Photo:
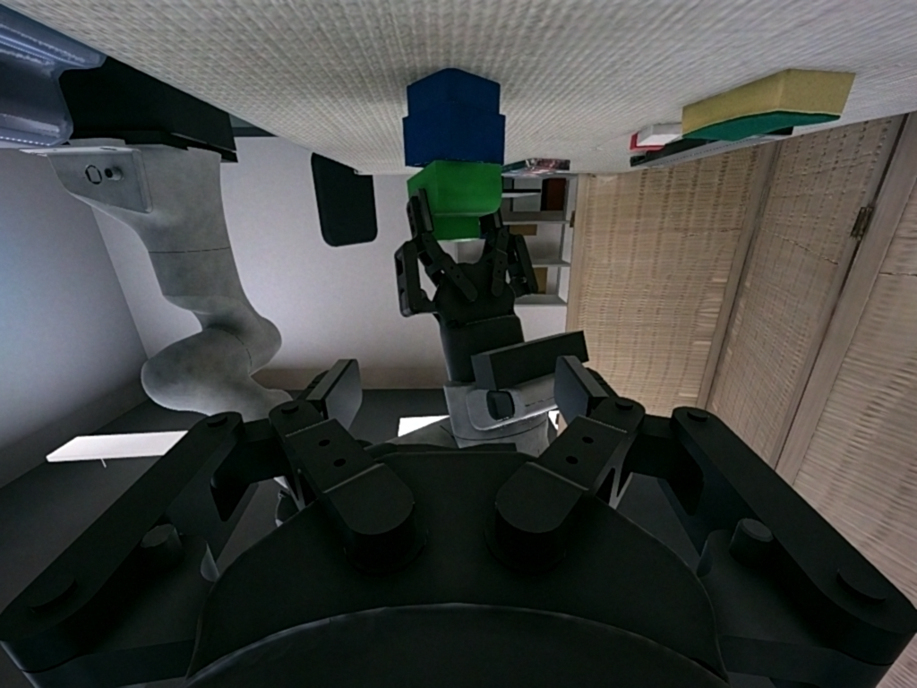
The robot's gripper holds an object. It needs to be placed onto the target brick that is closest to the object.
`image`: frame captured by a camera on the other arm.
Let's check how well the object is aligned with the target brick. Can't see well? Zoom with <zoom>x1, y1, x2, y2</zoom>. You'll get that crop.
<zoom>330, 80, 550, 300</zoom>
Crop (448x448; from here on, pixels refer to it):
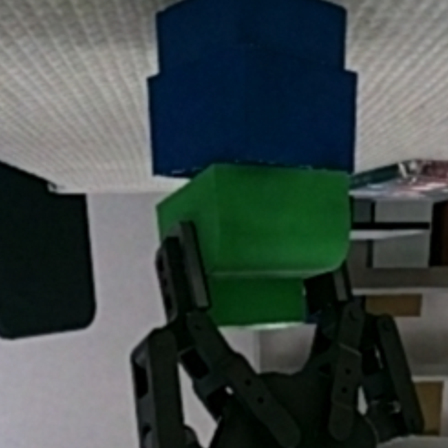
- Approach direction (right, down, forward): [-0.01, -0.93, -0.36]

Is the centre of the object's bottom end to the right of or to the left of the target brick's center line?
Left

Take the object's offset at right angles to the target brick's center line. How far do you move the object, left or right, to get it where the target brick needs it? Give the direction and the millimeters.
2 mm right

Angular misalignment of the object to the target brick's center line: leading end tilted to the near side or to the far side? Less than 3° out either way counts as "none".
Far side
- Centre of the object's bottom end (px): (247, 189)

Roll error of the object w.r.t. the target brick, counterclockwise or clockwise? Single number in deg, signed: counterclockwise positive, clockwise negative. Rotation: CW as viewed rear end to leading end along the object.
13

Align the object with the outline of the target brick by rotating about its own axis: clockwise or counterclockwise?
Clockwise
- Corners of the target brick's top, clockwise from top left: (151, 176), (246, 159), (355, 172), (257, 185)

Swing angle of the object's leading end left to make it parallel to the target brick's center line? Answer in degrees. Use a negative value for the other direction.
-5

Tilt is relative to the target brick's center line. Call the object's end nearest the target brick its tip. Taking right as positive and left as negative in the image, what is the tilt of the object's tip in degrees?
-5°

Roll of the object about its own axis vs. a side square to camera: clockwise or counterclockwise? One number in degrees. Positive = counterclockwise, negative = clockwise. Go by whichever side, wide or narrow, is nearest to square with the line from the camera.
-30
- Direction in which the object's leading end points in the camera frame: [-0.09, -0.97, -0.23]

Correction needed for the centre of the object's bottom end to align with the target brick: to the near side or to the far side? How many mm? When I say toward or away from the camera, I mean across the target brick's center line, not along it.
Can't tell exactly from this view: probably between 10 mm to the near side and 16 mm to the far side. I'd look again from closer, or from another side.
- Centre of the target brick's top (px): (252, 174)
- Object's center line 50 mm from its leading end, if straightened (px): (249, 308)
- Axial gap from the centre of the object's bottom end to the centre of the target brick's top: 6 mm
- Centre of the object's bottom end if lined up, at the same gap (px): (252, 189)
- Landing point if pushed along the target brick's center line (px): (247, 174)
